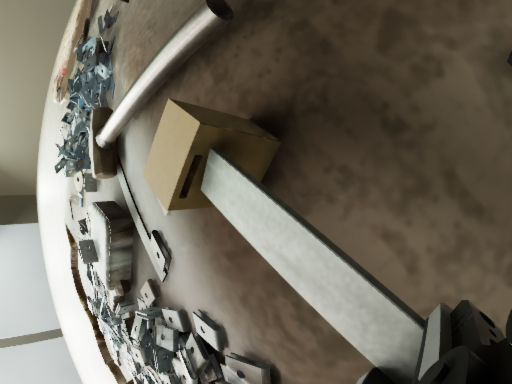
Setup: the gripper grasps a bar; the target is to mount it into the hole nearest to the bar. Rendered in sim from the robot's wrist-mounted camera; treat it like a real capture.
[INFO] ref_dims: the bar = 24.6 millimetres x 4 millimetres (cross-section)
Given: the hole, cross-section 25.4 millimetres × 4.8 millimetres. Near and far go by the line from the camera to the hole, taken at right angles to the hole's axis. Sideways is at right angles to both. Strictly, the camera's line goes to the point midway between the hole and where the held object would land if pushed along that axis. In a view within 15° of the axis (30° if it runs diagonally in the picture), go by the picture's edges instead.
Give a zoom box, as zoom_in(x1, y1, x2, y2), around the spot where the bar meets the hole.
zoom_in(120, 100, 310, 290)
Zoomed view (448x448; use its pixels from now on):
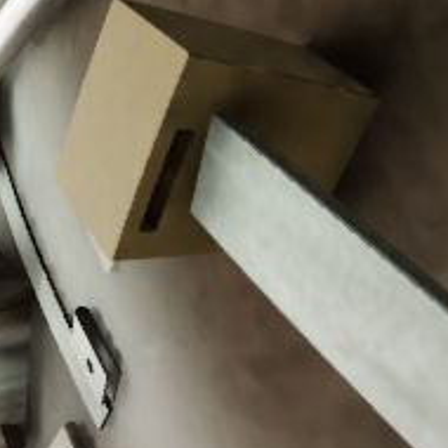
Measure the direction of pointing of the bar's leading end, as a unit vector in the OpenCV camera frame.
[-0.61, -0.53, 0.58]
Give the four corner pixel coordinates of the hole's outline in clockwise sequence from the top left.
(177, 128), (195, 130), (155, 231), (137, 232)
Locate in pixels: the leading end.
(207, 162)
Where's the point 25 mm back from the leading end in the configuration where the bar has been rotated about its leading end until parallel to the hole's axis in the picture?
(279, 230)
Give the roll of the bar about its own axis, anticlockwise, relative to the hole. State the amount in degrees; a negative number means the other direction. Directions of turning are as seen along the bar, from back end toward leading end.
10
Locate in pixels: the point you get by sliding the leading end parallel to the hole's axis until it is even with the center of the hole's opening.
(204, 159)
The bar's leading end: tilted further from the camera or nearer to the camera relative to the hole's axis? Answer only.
Further
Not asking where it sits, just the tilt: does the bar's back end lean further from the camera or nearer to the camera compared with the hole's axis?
Nearer
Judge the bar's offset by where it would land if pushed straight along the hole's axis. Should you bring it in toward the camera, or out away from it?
In toward the camera
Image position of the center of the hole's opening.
(165, 182)
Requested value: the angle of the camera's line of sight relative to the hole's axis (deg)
47°
